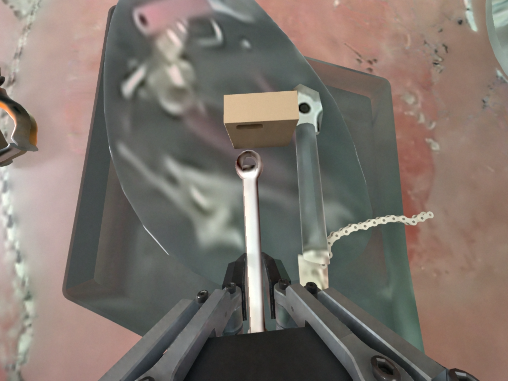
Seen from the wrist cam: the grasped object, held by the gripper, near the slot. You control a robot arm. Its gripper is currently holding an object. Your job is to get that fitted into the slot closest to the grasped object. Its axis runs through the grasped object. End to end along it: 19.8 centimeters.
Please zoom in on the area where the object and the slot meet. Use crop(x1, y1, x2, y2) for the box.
crop(160, 100, 340, 280)
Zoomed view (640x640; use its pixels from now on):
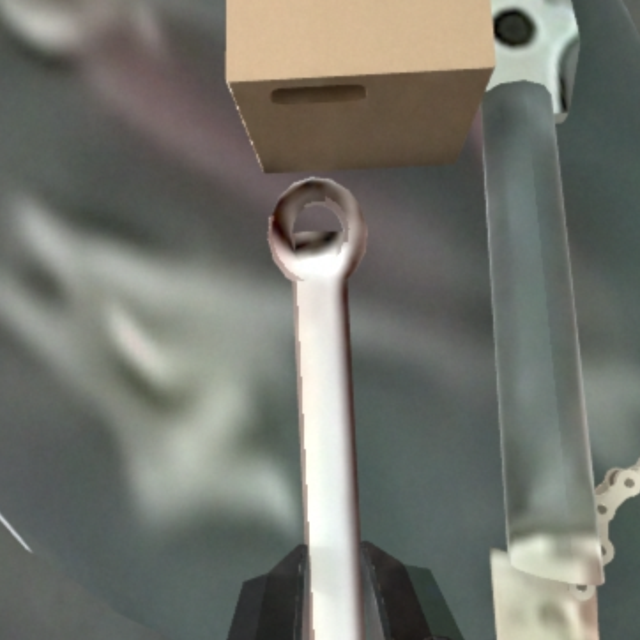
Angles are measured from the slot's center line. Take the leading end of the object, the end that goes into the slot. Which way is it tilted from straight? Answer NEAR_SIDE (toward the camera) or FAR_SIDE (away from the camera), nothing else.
NEAR_SIDE
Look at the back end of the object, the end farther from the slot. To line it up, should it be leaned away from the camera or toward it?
Toward it
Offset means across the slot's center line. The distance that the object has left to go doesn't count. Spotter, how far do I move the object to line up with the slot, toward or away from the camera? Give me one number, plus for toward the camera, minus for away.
-3.6 mm
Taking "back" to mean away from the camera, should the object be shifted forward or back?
back
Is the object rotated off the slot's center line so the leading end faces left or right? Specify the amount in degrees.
1 degree left
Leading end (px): (313, 177)
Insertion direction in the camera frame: [-0.03, -0.99, 0.16]
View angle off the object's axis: 74 degrees
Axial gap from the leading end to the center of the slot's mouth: 25.9 mm
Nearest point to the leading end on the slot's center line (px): (320, 182)
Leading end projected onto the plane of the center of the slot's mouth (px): (311, 86)
